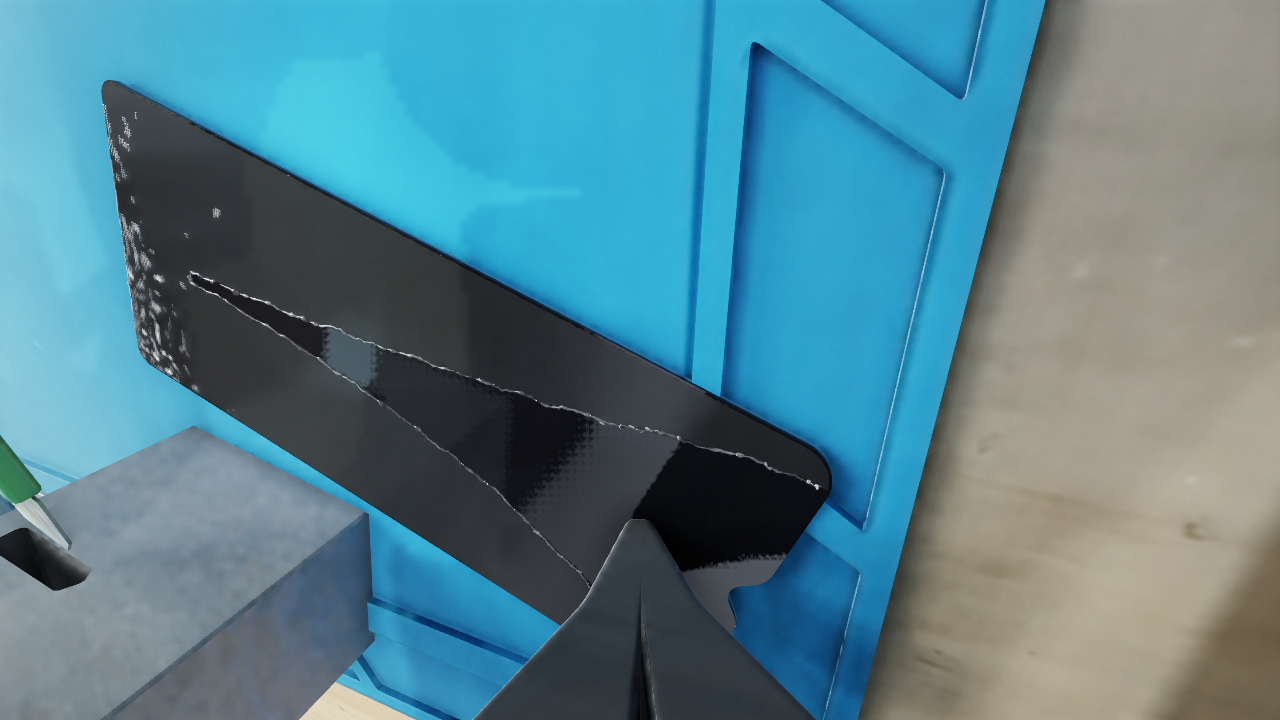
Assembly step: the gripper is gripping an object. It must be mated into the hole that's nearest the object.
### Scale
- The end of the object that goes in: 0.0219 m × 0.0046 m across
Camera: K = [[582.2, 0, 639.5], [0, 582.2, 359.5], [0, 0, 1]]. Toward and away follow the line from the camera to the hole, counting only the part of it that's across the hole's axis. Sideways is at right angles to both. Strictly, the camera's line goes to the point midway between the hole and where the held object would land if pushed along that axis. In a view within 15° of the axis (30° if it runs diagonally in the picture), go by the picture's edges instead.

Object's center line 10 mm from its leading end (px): [25, 505]
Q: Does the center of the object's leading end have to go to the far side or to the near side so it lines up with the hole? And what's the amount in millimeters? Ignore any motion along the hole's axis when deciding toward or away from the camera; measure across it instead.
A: Near side, 1 mm
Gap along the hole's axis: 4 mm
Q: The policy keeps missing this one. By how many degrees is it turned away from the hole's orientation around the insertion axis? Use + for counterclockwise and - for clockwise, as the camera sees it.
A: -3°
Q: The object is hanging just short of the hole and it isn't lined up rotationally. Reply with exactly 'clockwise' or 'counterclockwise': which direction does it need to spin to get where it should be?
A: counterclockwise
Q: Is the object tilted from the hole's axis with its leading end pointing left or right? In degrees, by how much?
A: Right, 9°
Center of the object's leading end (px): [51, 536]
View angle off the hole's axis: 49°
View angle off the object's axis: 49°
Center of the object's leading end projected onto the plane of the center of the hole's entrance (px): [57, 550]
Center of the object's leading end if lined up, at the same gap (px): [34, 544]
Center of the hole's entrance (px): [41, 558]
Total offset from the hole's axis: 3 mm
